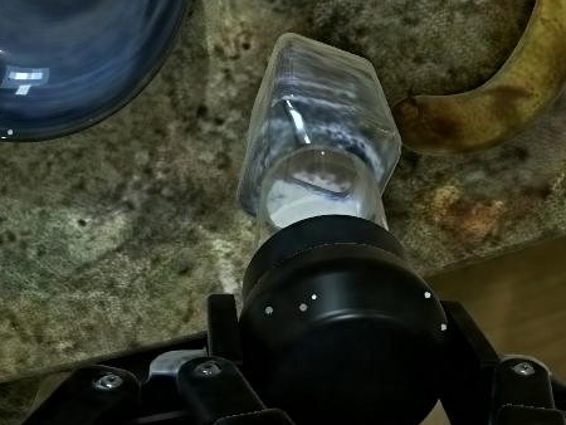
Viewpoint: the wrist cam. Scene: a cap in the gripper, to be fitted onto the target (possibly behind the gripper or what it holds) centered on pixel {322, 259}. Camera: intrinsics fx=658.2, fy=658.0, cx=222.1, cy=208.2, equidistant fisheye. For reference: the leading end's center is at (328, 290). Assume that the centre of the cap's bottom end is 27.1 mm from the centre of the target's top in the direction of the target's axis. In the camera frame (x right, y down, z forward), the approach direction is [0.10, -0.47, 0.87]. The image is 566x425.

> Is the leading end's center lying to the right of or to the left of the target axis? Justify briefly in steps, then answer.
Leading end at (328, 290), target at (322, 259)
Gap along the axis ≈ 27.1 mm
Pushed straight on, it lands at (325, 239)
Its miss has a component of 3.7 px right
Scale that way ≈ 3.19 px/mm
Offset = 3.7 / 3.19 = 1.2 mm
Answer: Right

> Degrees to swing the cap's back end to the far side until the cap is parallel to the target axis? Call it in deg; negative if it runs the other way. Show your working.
If it were straight, the cap would be seen about 35° from end-on
It's seen about 35° from end-on
Its back end leans 35 - 35 = 0°
Answer: 0

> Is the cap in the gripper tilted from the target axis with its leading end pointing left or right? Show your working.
Leading end at (328, 290)
30 mm back along its center line: (343, 360)
If it were straight, that would be at (331, 363)
The difference has a component of 11.8 px right
At about 4.19 px/mm, that's 11.8 / 4.19 = 2.8 mm
Its back end leans asin(2.8 / 30) = 5° that way, so its leading end points left
Answer: Left

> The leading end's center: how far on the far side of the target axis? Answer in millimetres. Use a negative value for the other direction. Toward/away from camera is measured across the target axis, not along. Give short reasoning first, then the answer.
Leading end at (328, 290), target at (322, 259)
Gap along the axis ≈ 27.1 mm
Pushed straight on, it lands at (325, 239)
Its miss has a component of 19.0 px to the near side
Scale that way ≈ 2.71 px/mm
Offset = 19.0 / 2.71 = 7.0 mm
Answer: -7.0

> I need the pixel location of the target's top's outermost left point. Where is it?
(255, 262)

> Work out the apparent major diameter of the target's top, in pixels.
133

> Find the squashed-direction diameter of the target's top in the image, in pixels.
112

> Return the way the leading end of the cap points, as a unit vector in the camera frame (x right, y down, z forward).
[0.01, -0.45, 0.89]
